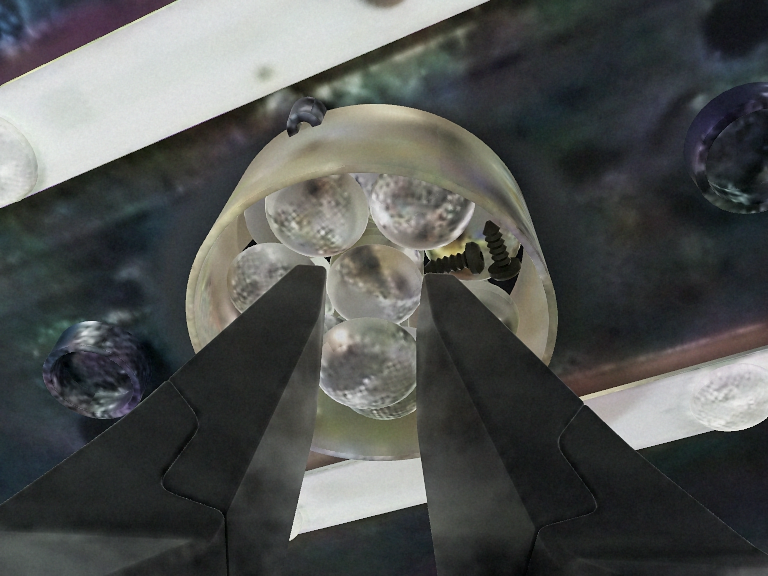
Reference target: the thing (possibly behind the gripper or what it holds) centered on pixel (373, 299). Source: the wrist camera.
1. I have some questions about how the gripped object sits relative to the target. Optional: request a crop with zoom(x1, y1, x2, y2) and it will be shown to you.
zoom(280, 240, 480, 440)
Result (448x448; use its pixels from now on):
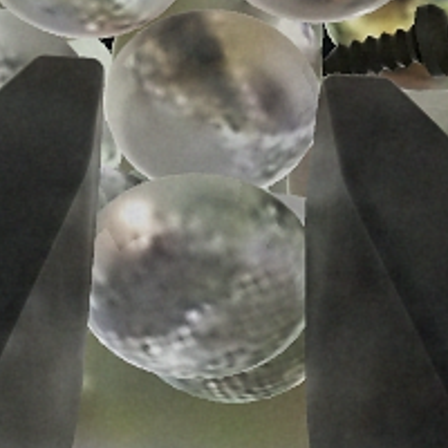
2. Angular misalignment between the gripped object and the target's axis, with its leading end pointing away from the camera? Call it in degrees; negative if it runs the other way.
+1
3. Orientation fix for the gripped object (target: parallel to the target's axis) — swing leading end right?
yes
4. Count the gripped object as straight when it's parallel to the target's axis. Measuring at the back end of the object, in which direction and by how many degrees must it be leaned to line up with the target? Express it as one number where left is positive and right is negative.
+3°
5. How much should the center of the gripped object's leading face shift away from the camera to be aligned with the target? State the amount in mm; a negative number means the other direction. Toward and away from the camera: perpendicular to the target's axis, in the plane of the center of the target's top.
-0.5
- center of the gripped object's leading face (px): (196, 269)
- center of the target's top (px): (209, 133)
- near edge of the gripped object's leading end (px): (207, 169)
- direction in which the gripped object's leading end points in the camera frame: [-0.01, -0.56, 0.83]
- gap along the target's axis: 14.1 mm
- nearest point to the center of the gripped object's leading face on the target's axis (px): (195, 263)
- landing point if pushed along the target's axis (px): (210, 139)
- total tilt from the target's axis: 3°
